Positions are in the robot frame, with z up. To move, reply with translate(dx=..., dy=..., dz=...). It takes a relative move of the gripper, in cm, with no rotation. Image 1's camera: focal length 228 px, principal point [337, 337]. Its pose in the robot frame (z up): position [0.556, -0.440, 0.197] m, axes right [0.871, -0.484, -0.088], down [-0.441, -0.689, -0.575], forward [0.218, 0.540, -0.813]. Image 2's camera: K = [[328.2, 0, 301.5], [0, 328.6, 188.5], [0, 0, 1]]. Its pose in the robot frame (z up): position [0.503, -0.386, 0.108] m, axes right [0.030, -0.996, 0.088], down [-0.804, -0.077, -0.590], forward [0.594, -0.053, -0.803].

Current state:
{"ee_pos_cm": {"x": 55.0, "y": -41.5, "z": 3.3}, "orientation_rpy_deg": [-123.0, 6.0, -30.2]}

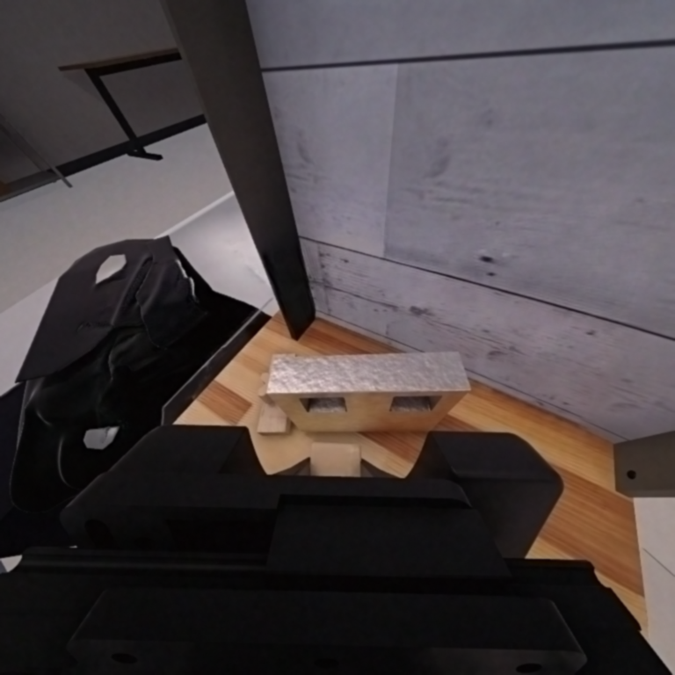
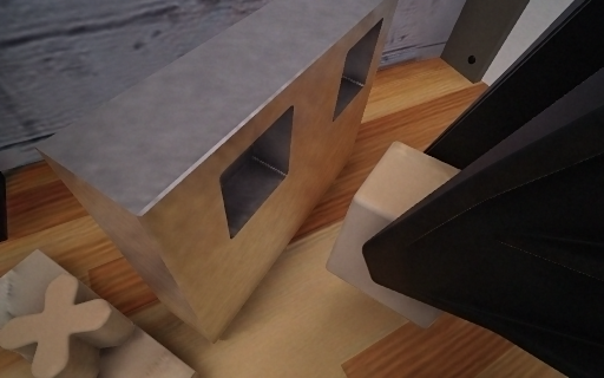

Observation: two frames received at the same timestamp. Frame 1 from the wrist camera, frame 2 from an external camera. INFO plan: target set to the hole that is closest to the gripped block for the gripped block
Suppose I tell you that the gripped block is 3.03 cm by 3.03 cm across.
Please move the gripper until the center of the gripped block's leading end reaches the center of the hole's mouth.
translate(dx=0.7, dy=2.8, dz=0.1)
